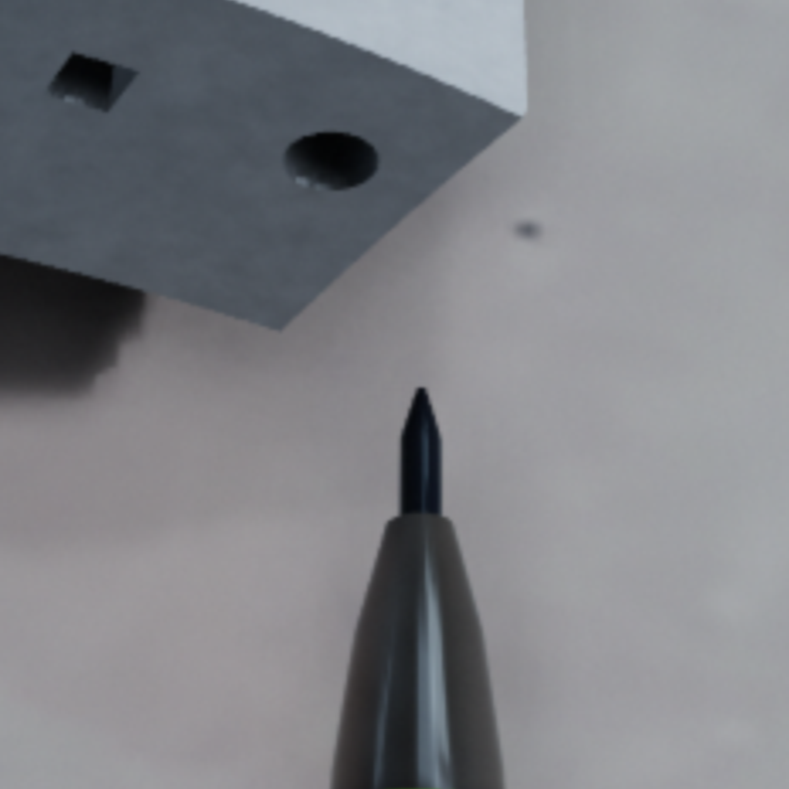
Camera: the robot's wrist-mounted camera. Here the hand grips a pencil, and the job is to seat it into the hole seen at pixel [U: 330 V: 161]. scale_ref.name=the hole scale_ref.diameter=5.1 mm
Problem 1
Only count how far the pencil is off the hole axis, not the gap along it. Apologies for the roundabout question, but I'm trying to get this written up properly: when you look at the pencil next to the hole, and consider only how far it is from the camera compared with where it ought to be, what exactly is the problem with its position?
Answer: It's too close to the camera

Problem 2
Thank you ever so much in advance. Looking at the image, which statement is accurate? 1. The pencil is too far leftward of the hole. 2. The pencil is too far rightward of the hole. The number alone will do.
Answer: 2

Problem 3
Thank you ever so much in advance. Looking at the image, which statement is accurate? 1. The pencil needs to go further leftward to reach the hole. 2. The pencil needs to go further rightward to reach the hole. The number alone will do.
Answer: 1

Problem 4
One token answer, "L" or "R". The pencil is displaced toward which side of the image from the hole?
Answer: R

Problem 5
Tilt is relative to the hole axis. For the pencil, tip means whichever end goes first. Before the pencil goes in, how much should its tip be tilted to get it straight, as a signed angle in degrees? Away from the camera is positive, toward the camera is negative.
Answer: +5°

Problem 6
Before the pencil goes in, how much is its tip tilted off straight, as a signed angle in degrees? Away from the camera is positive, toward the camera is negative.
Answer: -5°
